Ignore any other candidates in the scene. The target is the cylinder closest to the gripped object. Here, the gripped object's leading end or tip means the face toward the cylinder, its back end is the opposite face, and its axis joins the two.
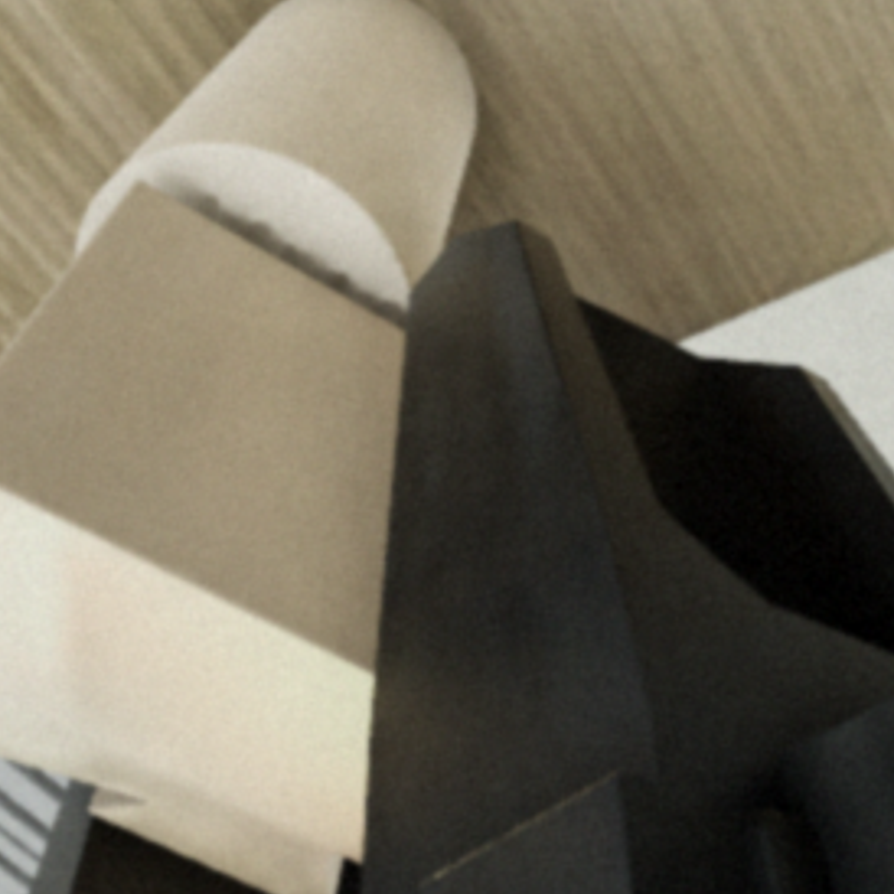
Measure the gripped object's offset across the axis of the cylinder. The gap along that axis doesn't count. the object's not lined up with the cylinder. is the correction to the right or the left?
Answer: to the left

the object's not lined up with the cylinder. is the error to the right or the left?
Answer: to the right

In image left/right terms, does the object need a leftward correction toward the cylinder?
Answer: Yes

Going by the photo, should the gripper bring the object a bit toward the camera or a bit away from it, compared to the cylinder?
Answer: A bit toward the camera, 6.3 mm.

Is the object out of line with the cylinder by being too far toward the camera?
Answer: No

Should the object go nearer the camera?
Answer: Yes

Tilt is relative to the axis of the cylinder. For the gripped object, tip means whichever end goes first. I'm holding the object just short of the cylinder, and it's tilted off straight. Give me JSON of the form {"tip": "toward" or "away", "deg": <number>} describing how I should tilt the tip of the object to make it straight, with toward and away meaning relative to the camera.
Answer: {"tip": "away", "deg": 4}
